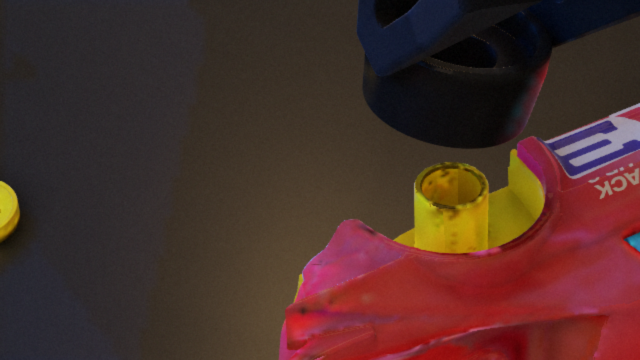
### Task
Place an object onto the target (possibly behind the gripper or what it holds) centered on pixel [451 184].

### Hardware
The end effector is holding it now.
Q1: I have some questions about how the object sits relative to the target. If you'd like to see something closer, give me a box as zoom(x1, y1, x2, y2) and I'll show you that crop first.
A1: zoom(290, 0, 590, 300)
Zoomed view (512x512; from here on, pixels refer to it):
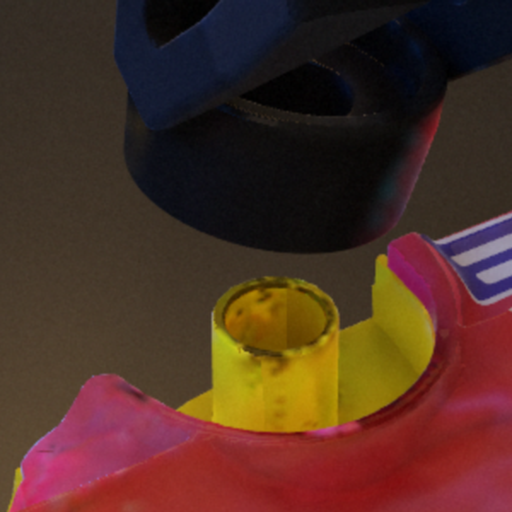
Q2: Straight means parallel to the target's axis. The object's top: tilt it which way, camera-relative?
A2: Toward the camera.
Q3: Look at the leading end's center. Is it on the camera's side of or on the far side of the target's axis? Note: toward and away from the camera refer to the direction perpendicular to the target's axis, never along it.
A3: far side
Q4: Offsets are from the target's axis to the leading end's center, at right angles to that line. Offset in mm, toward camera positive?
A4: -2.8 mm
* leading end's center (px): (264, 173)
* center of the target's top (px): (275, 315)
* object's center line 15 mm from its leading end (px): (284, 89)
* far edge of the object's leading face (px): (262, 99)
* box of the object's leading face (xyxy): [122, 96, 405, 255]
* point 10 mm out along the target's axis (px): (275, 266)
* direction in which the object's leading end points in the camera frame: [-0.16, 0.81, 0.56]
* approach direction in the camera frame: [0.05, 0.76, 0.65]
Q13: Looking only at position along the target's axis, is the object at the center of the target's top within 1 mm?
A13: no
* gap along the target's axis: 26.2 mm
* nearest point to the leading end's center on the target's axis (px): (275, 184)
